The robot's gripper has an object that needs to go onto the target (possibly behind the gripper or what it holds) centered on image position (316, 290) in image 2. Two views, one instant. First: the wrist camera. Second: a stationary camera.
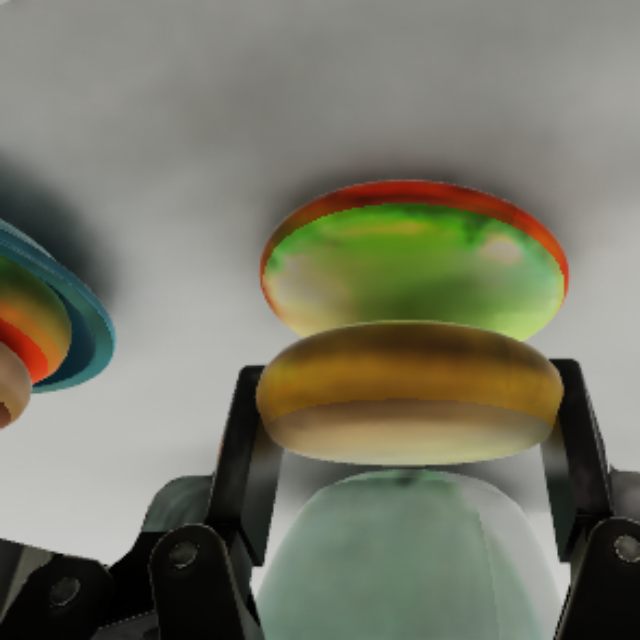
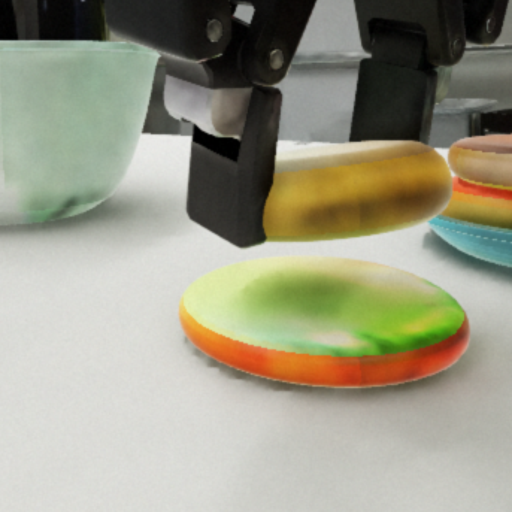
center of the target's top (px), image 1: (410, 305)
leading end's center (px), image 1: (412, 361)
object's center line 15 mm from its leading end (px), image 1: (412, 427)
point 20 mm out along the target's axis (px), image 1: (407, 378)
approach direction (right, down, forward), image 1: [0.03, -0.87, 0.50]
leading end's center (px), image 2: (326, 225)
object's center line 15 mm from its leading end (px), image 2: (316, 167)
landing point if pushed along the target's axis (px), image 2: (328, 296)
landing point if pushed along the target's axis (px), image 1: (415, 294)

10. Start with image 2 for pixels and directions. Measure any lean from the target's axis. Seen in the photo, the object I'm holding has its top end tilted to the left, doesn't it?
Yes

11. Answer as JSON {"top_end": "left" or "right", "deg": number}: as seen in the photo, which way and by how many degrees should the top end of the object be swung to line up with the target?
{"top_end": "right", "deg": 7.3}

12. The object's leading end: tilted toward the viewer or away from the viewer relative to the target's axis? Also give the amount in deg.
toward, 4.5°

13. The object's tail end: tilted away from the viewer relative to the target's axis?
yes

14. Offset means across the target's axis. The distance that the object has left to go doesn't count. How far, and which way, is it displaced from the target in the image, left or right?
3.0 mm right

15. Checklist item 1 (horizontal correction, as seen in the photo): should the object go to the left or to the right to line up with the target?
Left

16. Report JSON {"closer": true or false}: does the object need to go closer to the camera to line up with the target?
{"closer": false}
